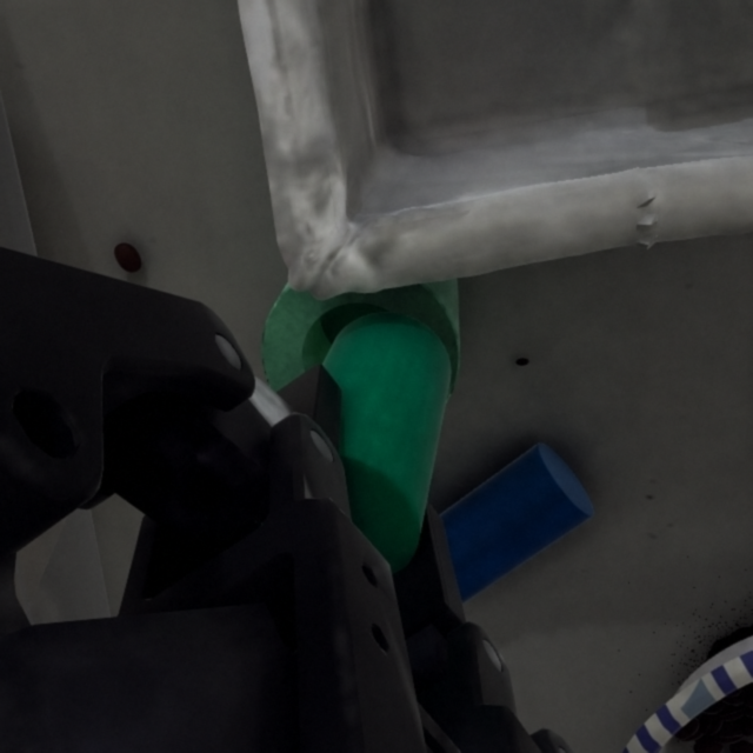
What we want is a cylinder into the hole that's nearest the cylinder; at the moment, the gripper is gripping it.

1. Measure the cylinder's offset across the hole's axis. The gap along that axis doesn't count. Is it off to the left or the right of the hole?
right
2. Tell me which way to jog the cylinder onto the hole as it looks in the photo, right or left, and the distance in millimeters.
Left, 8 millimeters
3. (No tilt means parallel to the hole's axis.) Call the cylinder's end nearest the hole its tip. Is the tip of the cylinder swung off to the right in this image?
Yes.
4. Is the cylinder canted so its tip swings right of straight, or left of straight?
Right
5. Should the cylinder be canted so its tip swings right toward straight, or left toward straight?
Left
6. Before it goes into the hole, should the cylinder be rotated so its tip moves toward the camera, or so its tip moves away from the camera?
It should be rotated so its tip moves away from the camera.
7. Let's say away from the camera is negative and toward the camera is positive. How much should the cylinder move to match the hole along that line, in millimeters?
-7 mm
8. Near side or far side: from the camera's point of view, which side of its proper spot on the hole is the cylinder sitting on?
Near side
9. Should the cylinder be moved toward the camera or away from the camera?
away from the camera
